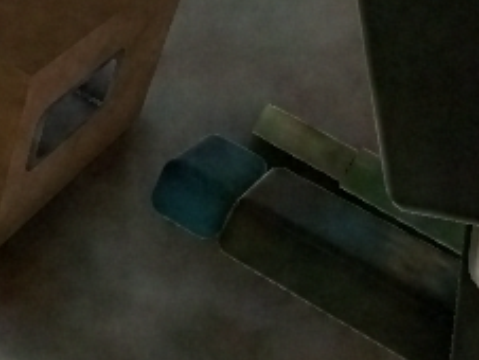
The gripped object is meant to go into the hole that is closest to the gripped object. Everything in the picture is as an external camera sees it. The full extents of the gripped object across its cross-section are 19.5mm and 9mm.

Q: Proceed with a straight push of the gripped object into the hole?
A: No. Twist the gripped object 16° counterclockwise, as seen from its back end. Then slide it straight in.
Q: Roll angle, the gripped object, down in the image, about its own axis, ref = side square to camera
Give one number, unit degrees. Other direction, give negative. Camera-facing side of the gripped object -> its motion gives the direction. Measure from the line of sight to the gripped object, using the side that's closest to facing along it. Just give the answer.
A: 24
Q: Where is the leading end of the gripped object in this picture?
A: (177, 165)
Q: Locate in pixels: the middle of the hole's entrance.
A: (77, 107)
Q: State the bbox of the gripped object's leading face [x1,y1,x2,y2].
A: [141, 126, 210, 208]
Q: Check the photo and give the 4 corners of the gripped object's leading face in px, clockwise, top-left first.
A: (162, 157), (210, 126), (189, 172), (141, 208)
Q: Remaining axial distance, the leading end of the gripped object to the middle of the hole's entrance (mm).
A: 17.8 mm
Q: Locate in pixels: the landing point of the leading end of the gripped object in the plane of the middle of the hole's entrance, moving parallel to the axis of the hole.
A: (78, 107)
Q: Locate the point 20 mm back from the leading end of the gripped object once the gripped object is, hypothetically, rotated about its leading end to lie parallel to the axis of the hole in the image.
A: (301, 238)
